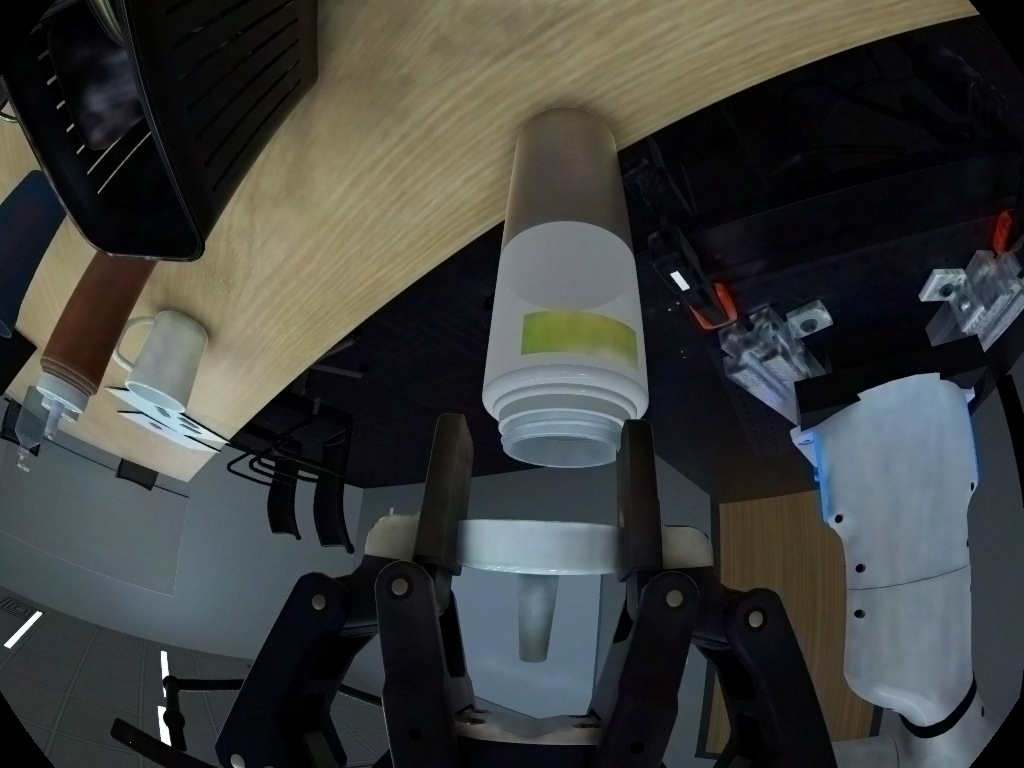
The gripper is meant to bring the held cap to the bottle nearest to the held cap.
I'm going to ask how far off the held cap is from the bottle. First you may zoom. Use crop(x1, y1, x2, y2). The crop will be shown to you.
crop(290, 290, 740, 740)
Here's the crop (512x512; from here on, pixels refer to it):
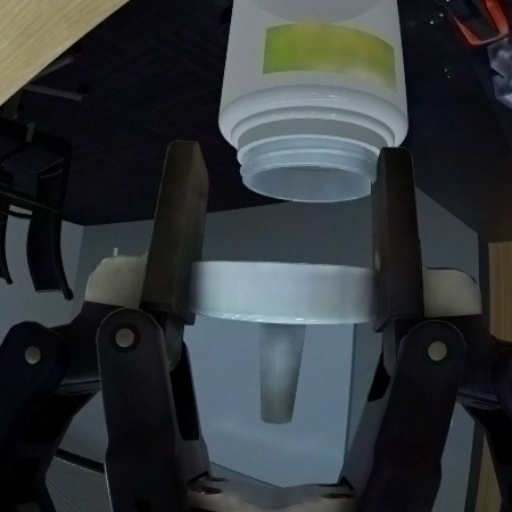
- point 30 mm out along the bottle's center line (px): (304, 309)
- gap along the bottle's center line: 21.7 mm
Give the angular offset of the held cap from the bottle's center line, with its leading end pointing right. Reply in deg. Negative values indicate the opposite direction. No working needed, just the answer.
-1
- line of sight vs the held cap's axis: 86 degrees
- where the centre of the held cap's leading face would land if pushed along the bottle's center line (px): (291, 173)
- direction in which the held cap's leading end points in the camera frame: [0.06, -0.92, 0.40]
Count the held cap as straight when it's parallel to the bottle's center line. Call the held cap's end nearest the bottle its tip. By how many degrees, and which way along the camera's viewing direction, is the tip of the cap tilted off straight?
2° toward the camera
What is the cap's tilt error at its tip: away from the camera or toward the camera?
The tip is off by 2° toward the camera.
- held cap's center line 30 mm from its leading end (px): (277, 405)
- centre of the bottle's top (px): (311, 186)
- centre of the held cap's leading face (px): (285, 269)
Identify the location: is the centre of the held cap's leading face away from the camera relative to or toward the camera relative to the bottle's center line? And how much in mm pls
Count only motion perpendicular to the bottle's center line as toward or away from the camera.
toward, 9.5 mm
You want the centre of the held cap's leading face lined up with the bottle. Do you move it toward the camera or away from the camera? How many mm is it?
away, 9.5 mm
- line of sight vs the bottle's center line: 74 degrees
